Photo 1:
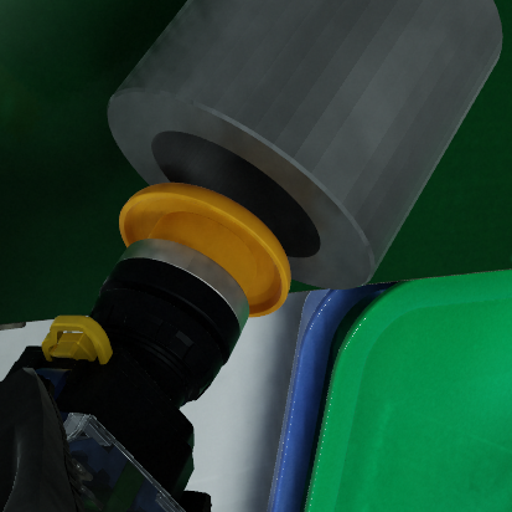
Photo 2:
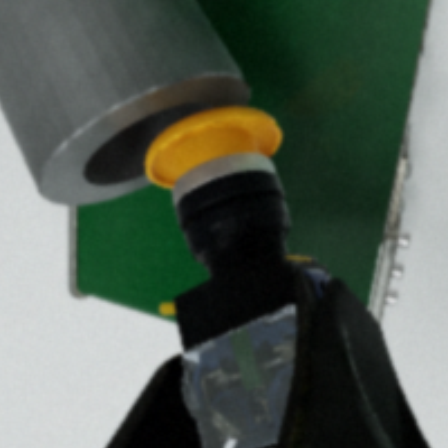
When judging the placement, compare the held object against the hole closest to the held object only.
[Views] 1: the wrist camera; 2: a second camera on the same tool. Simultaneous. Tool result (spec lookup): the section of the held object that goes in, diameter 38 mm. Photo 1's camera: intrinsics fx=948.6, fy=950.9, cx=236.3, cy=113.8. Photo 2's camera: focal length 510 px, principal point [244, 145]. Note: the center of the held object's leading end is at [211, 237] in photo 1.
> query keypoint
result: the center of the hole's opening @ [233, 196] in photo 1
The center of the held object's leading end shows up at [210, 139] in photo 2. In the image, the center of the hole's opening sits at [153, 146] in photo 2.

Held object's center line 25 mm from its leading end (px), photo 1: [158, 335]
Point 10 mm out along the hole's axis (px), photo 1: [205, 237]
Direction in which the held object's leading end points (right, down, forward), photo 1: [0.39, -0.67, 0.63]
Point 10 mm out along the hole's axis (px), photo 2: [170, 177]
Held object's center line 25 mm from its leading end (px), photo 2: [235, 221]
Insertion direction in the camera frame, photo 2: [-0.50, -0.82, 0.27]
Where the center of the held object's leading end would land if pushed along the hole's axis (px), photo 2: [202, 125]
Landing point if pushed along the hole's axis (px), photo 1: [223, 220]
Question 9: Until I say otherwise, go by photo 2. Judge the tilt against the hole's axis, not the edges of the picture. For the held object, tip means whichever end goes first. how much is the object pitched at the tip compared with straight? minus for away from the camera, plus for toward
-10.3°
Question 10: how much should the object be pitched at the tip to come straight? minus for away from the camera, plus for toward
+10.3°
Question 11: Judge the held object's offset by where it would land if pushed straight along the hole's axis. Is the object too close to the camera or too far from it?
Too far
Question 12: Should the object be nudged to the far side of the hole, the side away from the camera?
No
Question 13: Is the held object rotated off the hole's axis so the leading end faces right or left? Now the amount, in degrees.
12.3° right
